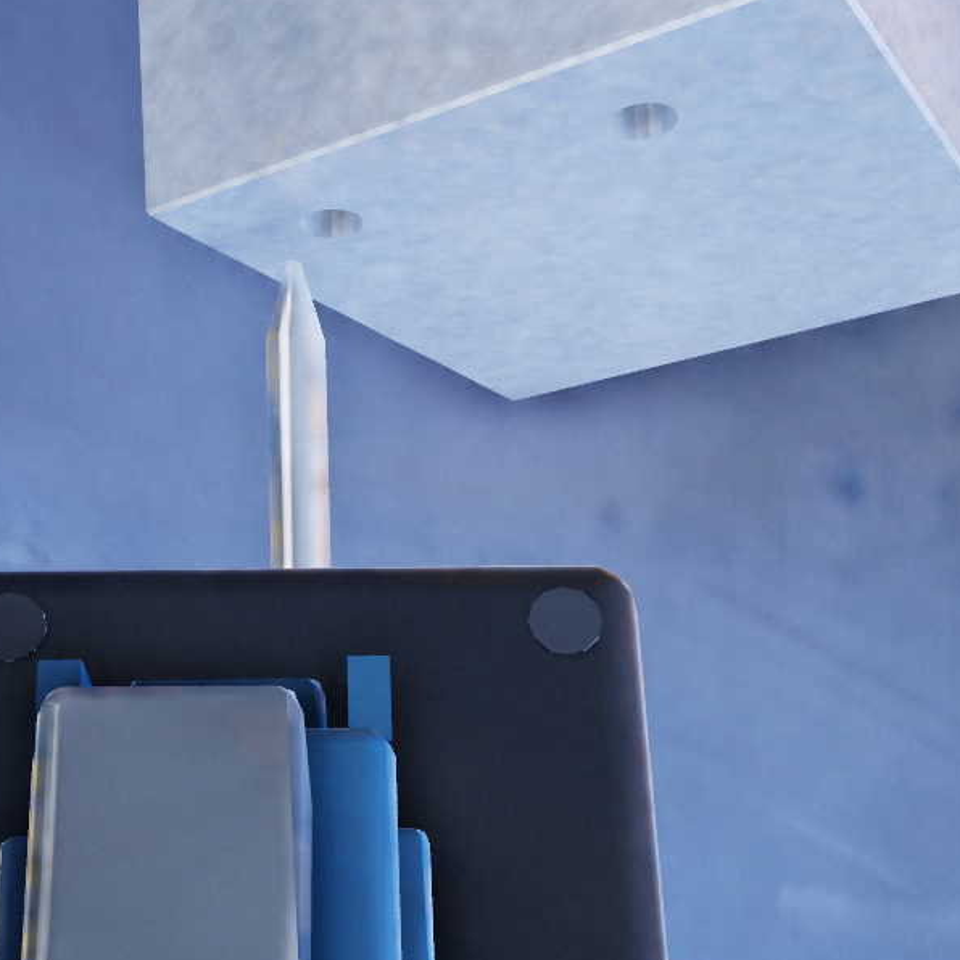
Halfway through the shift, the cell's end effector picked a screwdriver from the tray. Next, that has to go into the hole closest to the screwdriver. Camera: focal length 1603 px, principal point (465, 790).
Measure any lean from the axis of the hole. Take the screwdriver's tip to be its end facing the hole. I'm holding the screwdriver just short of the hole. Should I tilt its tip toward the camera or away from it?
Away from the camera.
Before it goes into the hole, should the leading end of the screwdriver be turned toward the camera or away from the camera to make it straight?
away
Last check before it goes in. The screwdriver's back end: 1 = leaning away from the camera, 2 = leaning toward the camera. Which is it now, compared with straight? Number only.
1
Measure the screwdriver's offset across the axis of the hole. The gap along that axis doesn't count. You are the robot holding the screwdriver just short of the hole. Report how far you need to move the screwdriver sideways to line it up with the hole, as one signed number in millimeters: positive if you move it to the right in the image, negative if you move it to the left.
+4.1 mm
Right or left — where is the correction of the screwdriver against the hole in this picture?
Right
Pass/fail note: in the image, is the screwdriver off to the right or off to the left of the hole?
Off to the left
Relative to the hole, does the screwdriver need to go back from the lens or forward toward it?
Back from the lens, 3.4 mm.
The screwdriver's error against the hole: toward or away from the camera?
Toward
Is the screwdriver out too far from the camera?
No
